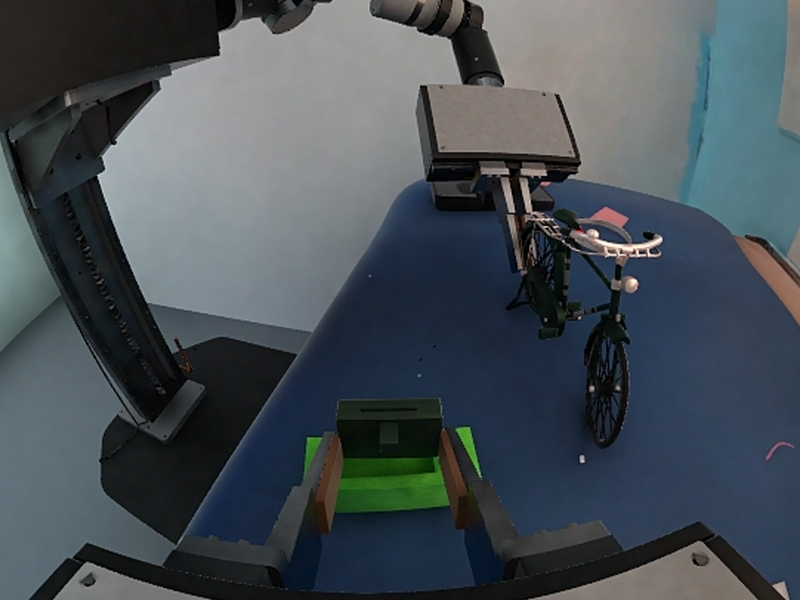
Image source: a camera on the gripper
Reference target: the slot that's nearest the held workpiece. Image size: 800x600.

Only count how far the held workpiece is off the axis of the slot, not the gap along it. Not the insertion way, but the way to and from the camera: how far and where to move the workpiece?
2.0 mm closer to the camera

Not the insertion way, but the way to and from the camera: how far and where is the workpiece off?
2.0 mm too far from the camera

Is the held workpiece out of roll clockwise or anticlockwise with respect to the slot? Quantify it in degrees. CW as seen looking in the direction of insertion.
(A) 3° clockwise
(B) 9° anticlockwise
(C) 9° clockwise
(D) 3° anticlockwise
A

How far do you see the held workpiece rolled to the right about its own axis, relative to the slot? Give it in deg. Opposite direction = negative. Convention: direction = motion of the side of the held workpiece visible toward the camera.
-3

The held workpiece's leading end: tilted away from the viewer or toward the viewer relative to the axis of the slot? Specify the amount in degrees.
0°

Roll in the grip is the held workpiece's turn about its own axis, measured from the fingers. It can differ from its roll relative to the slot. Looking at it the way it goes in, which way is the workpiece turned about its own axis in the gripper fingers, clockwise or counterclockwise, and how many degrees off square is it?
2° clockwise

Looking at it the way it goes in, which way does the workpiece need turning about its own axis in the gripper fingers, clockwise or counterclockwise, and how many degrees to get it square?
2° counterclockwise

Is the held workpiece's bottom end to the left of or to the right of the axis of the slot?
Right

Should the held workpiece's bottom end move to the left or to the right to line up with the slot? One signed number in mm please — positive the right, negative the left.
-2.3
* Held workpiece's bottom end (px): (390, 446)
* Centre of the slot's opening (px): (386, 459)
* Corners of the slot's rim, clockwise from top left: (337, 446), (433, 440), (438, 472), (336, 478)
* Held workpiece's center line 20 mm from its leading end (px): (389, 421)
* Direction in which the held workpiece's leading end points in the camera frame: [0.04, 0.78, 0.62]
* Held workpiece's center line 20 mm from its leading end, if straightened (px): (389, 421)
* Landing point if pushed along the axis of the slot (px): (391, 455)
